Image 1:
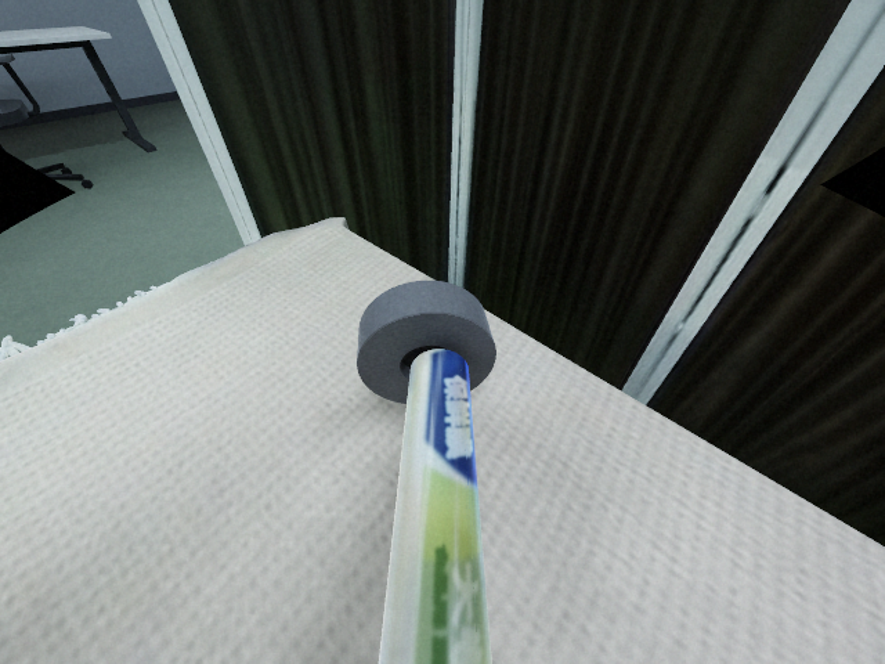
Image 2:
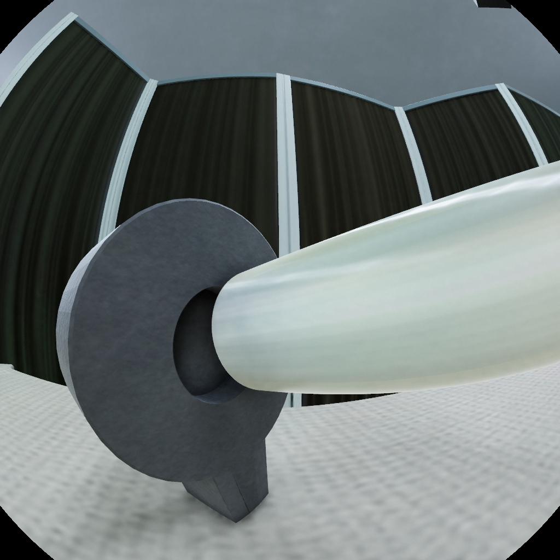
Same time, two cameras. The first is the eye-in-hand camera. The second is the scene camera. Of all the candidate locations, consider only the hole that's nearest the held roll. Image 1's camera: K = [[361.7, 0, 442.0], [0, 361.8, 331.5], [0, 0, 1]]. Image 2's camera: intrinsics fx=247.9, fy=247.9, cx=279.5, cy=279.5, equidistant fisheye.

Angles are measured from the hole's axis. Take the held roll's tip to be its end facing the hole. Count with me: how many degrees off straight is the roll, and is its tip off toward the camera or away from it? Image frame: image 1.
8 degrees, away from the camera.

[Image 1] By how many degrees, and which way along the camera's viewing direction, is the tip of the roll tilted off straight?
8° away from the camera

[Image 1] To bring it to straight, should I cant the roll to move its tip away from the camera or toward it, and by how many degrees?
Tip toward the camera, 8°

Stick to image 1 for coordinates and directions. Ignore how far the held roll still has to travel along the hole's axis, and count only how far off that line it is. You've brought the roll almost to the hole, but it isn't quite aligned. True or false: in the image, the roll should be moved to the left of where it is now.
True

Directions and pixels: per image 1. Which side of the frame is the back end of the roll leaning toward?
Left

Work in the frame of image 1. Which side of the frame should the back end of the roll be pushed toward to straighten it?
Right

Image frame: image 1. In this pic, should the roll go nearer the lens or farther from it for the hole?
Farther

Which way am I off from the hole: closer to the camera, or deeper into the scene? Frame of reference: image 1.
Closer to the camera.
